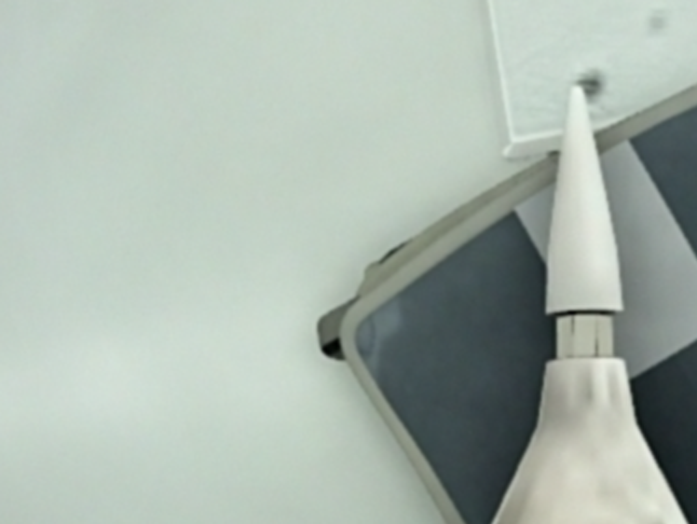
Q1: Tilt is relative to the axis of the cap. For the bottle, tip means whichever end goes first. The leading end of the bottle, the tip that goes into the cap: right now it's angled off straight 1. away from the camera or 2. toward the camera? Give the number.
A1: 1
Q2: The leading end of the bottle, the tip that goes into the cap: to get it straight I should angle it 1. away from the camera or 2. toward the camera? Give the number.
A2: 2
